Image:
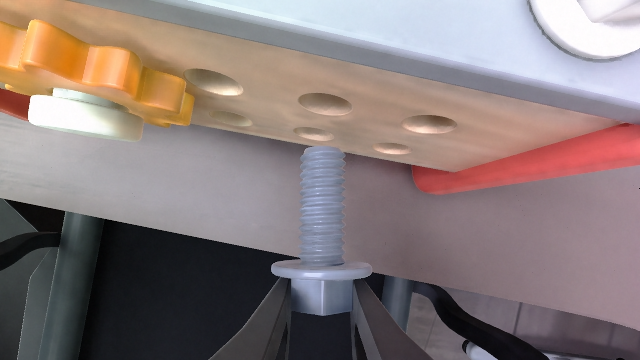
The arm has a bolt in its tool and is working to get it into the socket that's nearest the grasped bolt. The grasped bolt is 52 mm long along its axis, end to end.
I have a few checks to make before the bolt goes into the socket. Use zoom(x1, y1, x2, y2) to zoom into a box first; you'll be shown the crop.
zoom(210, 20, 510, 320)
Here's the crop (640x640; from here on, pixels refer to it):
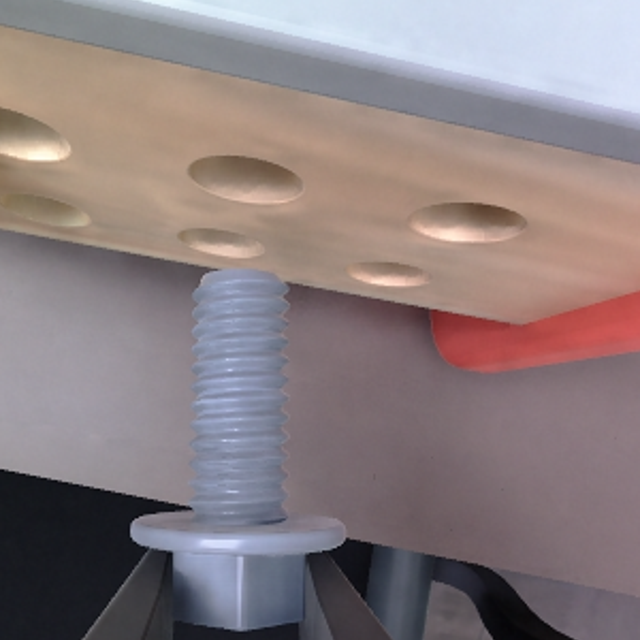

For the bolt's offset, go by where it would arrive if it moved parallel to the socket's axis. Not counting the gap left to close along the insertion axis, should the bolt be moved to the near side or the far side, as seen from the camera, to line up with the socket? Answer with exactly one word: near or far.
near

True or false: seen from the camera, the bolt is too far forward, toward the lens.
False

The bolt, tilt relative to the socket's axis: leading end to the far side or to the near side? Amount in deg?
0 degrees

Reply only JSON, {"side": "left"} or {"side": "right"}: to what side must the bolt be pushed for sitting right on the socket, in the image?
{"side": "left"}

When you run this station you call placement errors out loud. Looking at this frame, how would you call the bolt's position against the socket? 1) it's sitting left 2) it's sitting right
2

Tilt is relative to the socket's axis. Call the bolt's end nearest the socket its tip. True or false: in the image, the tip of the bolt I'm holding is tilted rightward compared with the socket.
False

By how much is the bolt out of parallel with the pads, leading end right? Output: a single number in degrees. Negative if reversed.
0

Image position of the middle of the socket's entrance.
(245, 180)

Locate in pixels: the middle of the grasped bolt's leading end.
(243, 278)

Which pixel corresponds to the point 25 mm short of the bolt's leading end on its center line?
(242, 432)

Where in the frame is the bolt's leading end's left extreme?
(200, 277)

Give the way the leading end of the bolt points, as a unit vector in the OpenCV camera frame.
[0.01, -0.99, 0.16]

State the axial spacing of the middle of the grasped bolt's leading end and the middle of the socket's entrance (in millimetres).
11.9 mm

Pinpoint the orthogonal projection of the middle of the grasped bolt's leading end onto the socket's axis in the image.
(233, 256)

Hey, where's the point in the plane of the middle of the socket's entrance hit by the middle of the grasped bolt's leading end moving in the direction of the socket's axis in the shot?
(254, 210)

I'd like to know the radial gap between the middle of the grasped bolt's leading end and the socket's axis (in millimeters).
11.9 mm
